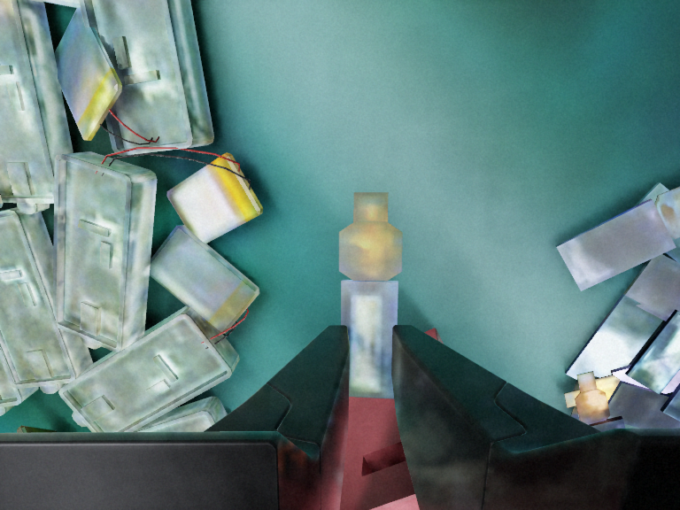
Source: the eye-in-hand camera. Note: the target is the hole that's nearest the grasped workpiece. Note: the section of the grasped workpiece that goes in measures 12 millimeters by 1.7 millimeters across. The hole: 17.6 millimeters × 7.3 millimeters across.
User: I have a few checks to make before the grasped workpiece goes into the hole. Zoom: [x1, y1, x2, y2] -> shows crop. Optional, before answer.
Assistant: [170, 140, 540, 510]
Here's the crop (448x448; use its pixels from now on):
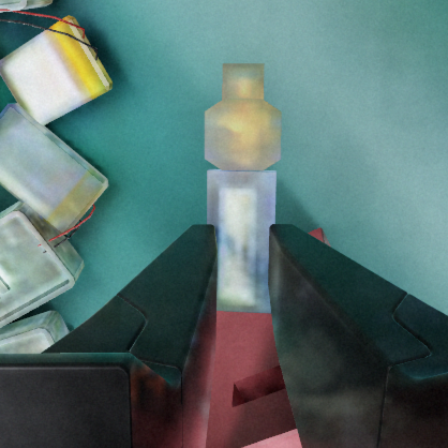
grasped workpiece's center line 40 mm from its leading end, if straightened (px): (134, 114)

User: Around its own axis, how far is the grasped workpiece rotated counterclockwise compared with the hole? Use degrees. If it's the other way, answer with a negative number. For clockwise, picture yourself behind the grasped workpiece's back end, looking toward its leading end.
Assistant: 2
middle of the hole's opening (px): (275, 379)
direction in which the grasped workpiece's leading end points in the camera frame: [0.00, 0.99, 0.14]
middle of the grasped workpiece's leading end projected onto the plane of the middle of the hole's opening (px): (276, 378)
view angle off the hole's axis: 58°
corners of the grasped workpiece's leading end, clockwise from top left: (207, 307), (273, 310), (273, 313), (206, 310)

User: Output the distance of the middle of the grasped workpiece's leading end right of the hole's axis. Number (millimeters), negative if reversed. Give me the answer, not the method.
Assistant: 0.2
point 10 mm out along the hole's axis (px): (251, 334)
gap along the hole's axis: 15.2 mm

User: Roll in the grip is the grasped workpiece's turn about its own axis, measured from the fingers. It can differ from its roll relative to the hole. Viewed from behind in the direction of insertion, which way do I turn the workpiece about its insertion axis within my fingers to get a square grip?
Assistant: Anticlockwise

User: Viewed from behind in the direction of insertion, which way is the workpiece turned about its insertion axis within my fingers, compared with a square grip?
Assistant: Clockwise

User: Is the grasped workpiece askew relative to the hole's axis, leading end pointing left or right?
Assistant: left
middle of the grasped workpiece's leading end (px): (239, 310)
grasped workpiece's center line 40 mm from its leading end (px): (242, 87)
